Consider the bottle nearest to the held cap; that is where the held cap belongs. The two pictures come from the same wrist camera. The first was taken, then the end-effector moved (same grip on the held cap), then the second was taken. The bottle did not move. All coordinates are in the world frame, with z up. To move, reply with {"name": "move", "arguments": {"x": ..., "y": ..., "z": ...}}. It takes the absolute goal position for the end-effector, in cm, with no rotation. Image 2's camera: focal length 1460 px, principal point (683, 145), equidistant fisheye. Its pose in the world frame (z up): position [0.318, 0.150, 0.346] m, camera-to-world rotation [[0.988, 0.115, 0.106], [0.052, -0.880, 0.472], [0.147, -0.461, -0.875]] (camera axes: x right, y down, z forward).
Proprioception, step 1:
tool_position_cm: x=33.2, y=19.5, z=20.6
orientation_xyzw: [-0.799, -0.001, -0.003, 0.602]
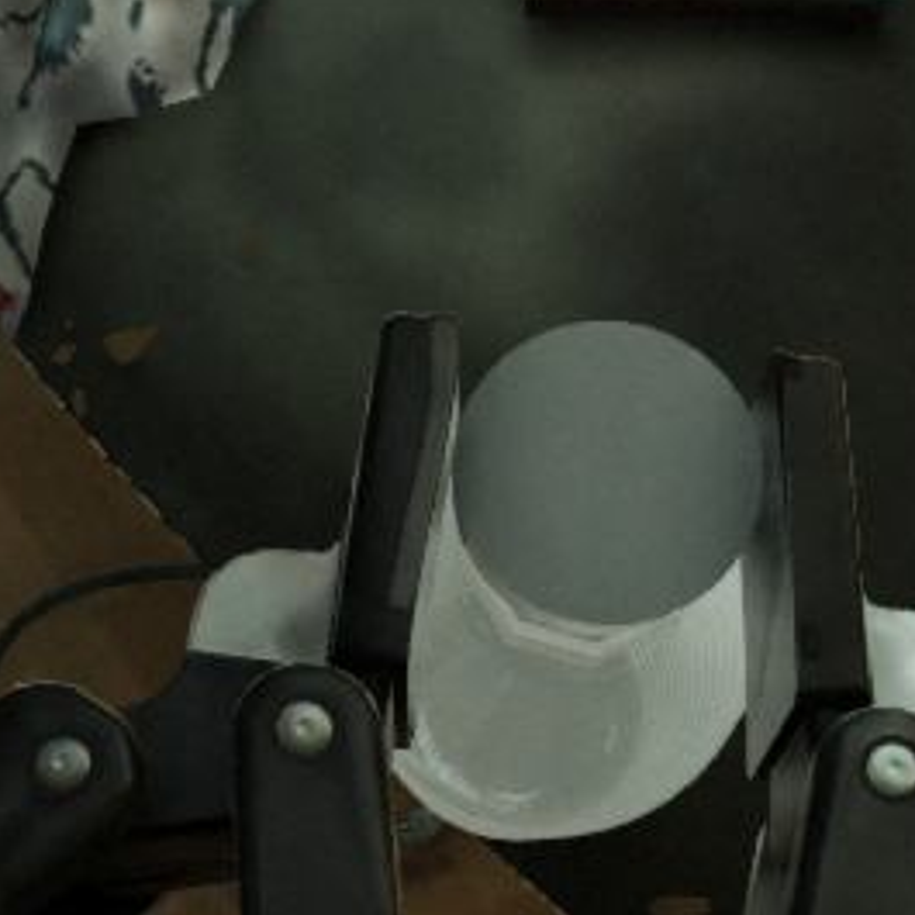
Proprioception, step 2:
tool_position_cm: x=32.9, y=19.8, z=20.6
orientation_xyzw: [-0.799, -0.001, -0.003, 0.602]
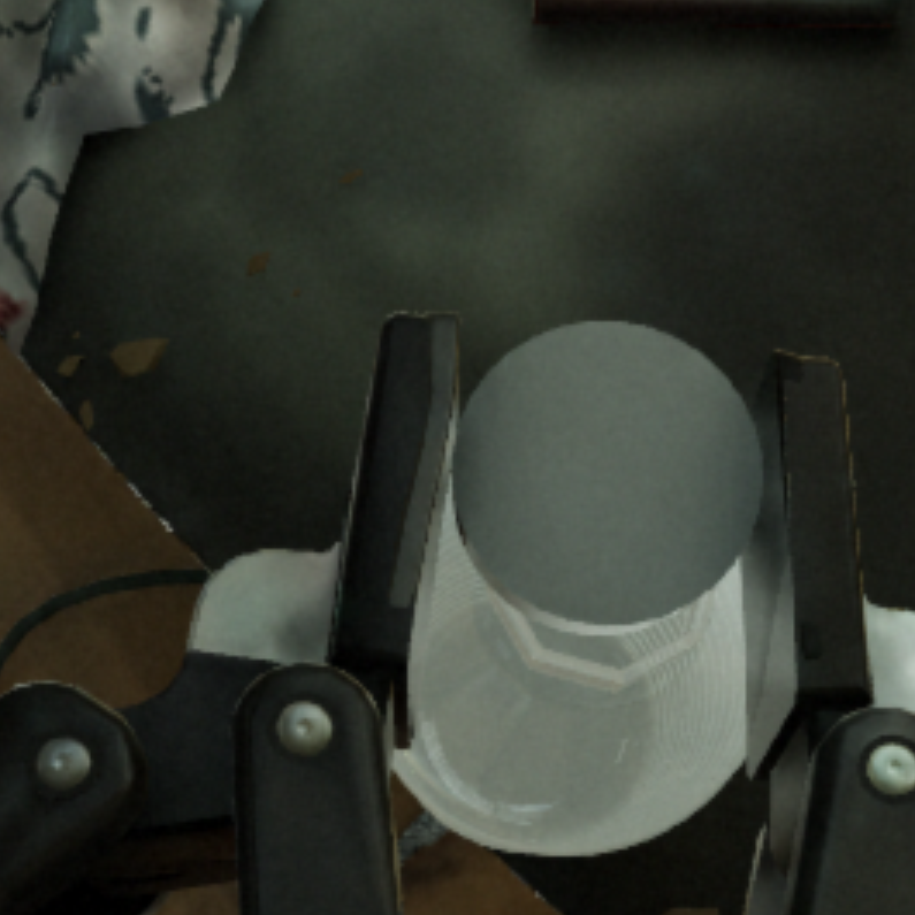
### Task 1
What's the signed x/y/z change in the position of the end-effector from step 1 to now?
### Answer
x=-0.3, y=0.3, z=0.0

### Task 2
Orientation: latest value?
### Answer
[-0.799, -0.001, -0.003, 0.602]

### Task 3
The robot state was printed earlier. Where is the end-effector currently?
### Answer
x=32.9, y=19.8, z=20.6
